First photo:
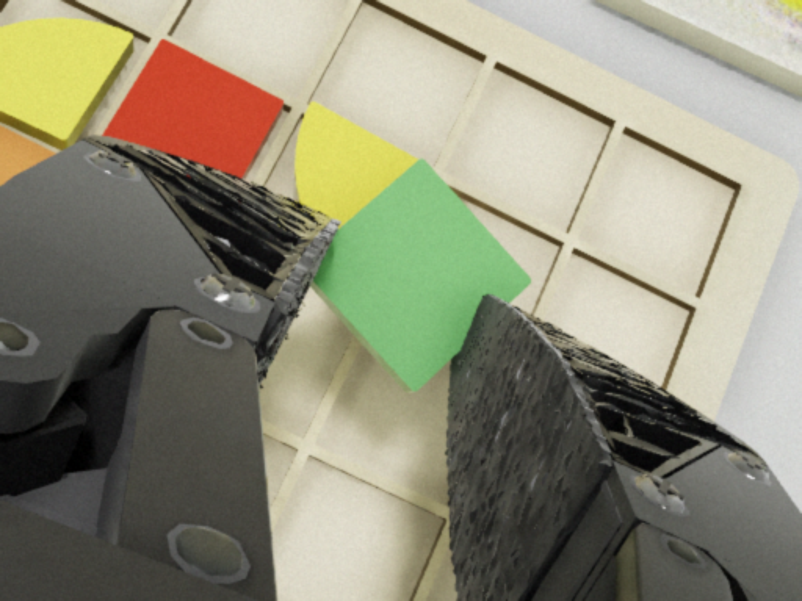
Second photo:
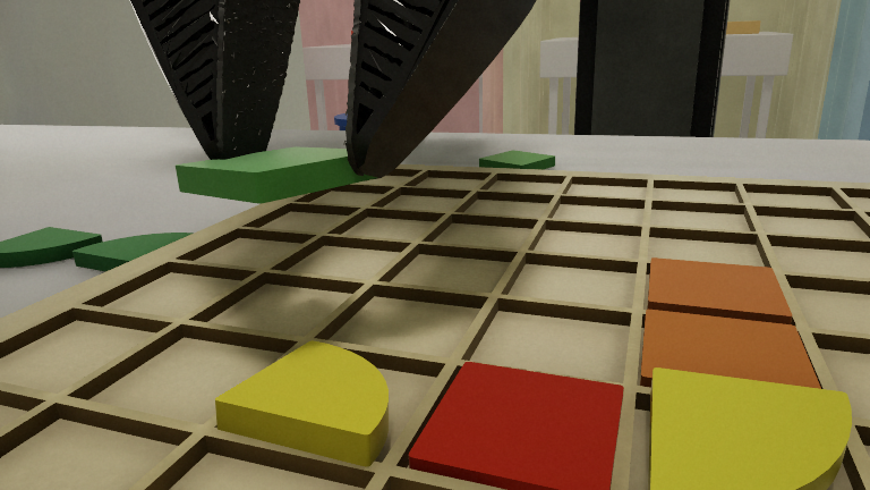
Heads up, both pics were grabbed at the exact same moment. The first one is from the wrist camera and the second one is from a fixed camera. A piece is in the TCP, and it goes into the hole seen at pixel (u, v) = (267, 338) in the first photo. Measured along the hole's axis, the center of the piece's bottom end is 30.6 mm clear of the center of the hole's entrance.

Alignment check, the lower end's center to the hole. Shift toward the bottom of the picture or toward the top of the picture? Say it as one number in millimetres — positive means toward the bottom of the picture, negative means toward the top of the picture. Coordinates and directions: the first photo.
4.8
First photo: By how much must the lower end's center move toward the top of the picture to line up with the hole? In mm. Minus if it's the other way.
-4.8
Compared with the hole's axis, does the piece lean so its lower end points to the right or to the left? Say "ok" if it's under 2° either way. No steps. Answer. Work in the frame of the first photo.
ok
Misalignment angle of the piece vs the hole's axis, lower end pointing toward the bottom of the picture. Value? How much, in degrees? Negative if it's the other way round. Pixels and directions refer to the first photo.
-4
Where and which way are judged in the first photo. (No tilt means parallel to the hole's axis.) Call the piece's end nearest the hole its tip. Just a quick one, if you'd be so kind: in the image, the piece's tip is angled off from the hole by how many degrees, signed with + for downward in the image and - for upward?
-4°
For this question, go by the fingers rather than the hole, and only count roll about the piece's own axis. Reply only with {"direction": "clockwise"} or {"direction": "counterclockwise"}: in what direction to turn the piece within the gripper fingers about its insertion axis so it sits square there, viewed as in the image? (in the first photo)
{"direction": "counterclockwise"}
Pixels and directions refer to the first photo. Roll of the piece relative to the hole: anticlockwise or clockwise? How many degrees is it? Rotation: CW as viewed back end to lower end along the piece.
Clockwise, 22°
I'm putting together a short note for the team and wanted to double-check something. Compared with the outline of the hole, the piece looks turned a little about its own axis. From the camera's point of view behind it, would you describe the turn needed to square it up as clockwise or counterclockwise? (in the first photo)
Counterclockwise
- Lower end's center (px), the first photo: [411, 278]
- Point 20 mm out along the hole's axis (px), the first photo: [272, 316]
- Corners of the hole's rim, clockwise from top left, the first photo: [232, 240], [367, 306], [303, 440], [161, 372]
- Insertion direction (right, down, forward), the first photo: [-0.18, 0.22, 0.96]
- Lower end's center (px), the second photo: [282, 184]
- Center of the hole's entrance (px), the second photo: [406, 316]
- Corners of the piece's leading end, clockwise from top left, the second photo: [178, 191], [297, 169], [384, 176], [260, 204]
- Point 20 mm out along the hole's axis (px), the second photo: [401, 224]
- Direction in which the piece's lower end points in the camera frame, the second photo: [0.06, 0.96, 0.26]
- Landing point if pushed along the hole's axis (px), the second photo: [300, 334]
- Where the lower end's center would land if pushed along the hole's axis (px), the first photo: [381, 317]
